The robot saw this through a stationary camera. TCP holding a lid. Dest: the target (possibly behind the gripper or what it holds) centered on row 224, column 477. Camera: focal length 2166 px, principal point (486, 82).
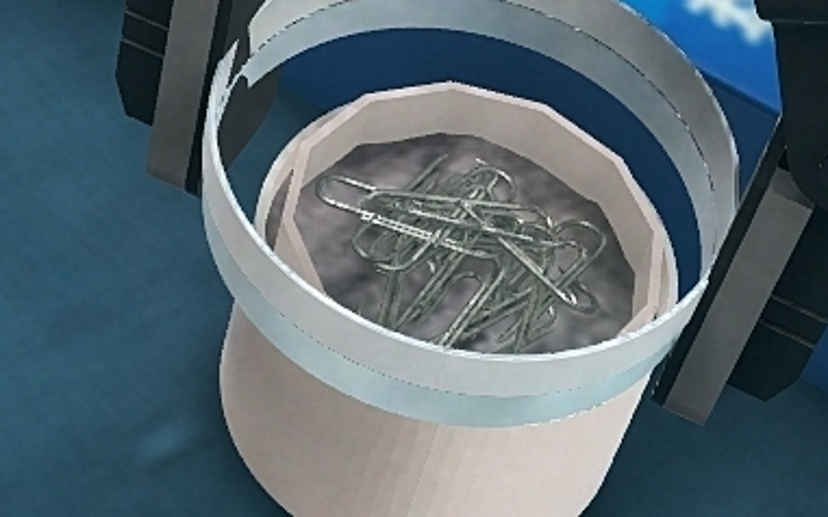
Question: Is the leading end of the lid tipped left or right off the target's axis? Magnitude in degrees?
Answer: Right, 1°
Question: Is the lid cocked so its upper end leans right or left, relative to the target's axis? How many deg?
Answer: Left, 1°
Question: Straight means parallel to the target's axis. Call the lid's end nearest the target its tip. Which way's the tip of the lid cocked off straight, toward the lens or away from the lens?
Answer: Away
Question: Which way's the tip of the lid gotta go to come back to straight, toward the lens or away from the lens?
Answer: Toward
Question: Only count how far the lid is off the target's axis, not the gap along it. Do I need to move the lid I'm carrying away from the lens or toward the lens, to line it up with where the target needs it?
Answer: I need to move it away from the lens.
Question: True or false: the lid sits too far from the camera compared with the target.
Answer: False
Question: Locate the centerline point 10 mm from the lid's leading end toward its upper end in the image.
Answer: (473, 155)
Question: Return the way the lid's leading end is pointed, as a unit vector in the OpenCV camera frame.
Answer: [-0.20, 0.66, 0.72]
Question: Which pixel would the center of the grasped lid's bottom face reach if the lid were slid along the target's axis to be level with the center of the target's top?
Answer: (409, 353)
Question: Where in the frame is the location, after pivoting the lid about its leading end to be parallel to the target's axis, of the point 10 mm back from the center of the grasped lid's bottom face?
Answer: (475, 153)
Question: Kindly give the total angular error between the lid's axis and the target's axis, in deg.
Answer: 2°
